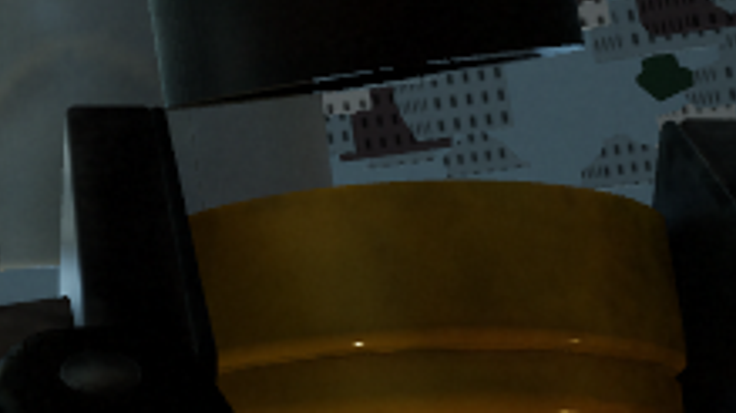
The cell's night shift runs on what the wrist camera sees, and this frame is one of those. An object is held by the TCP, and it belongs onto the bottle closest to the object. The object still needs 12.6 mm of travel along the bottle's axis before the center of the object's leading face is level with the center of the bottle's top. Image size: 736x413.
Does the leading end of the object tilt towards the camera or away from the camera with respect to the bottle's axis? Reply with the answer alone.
Away

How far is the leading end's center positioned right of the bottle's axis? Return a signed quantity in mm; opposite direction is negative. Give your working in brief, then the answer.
Leading end at (392, 249), bottle at (373, 80)
Gap along the axis ≈ 12.6 mm
Pushed straight on, it lands at (365, 81)
Its miss has a component of 7.6 px left
Scale that way ≈ 13.44 px/mm
Offset = 7.6 / 13.44 = 0.6 mm
Answer: -0.6

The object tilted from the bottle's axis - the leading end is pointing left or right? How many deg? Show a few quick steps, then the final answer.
Leading end at (392, 249)
10 mm back along its center line: (404, 386)
If it were straight, that would be at (414, 387)
The difference has a component of 9.5 px left
At about 13.84 px/mm, that's 9.5 / 13.84 = 0.7 mm
Its rear end leans asin(0.7 / 10) = 4° that way, so its leading end points right
Answer: Right, 4°
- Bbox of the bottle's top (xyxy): [163, 48, 586, 109]
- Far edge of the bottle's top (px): (373, 86)
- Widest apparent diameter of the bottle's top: 427 px
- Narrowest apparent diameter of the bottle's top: 15 px
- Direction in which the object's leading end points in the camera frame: [-0.02, -0.91, 0.41]
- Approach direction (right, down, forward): [-0.14, -0.98, 0.16]
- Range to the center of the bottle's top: 17.9 cm
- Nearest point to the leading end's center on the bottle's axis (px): (400, 248)
